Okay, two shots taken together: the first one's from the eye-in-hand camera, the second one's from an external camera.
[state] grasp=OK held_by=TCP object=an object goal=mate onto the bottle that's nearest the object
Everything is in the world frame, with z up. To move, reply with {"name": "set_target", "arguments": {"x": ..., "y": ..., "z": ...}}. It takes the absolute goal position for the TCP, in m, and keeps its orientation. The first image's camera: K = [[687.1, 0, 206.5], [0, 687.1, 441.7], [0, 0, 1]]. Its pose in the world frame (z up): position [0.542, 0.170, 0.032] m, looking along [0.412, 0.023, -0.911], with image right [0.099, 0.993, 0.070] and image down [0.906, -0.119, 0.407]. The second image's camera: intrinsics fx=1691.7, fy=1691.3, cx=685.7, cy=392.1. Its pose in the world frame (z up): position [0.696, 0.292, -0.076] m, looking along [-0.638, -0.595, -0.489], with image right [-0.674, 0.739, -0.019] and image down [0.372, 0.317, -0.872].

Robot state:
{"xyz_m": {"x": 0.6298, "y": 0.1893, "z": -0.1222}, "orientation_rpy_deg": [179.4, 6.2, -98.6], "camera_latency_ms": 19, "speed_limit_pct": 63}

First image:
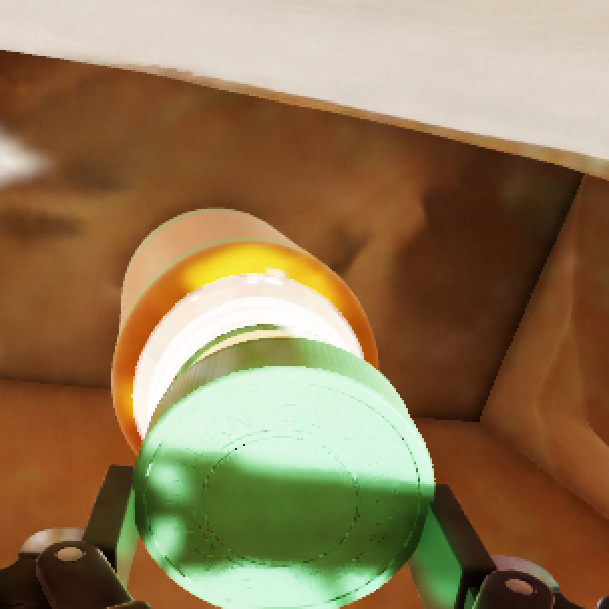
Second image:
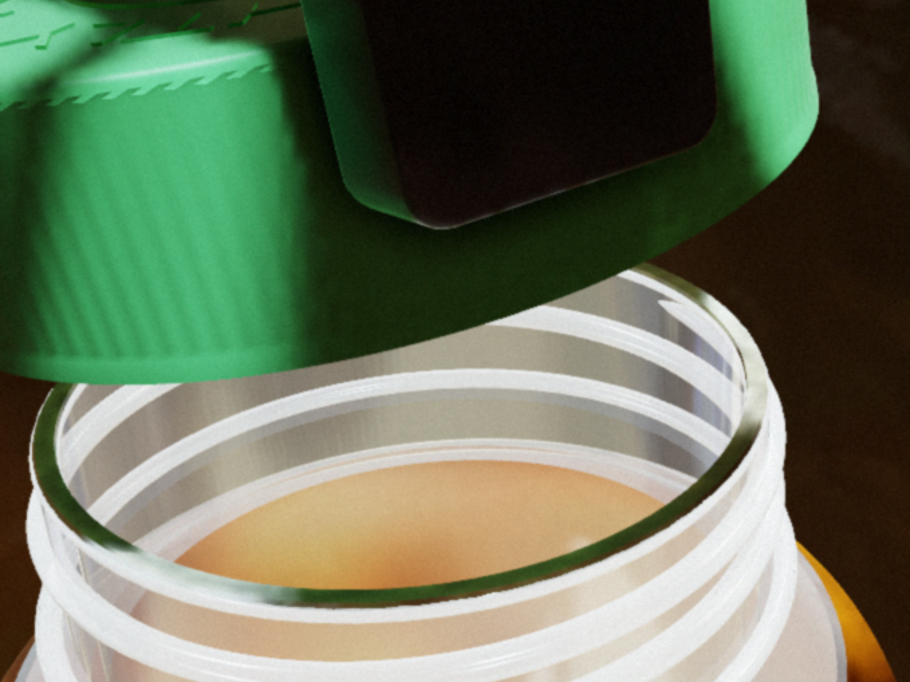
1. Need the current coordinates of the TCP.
{"x": 0.6298, "y": 0.1893, "z": -0.1222}
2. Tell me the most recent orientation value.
[179.4, 6.2, -98.6]
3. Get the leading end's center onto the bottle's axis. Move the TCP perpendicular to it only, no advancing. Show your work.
Now at {"x": 0.6298, "y": 0.1893, "z": -0.1222}
Move by {"x": -0.0008, "y": -0.0002, "z": 0.0000}
x: 0.6298 - 0.0008 = 0.6290
y: 0.1893 - 0.0002 = 0.1891
z: -0.1222 + 0.0000 = -0.1222
Answer: {"name": "set_target", "arguments": {"x": 0.6290, "y": 0.1891, "z": -0.1222}}
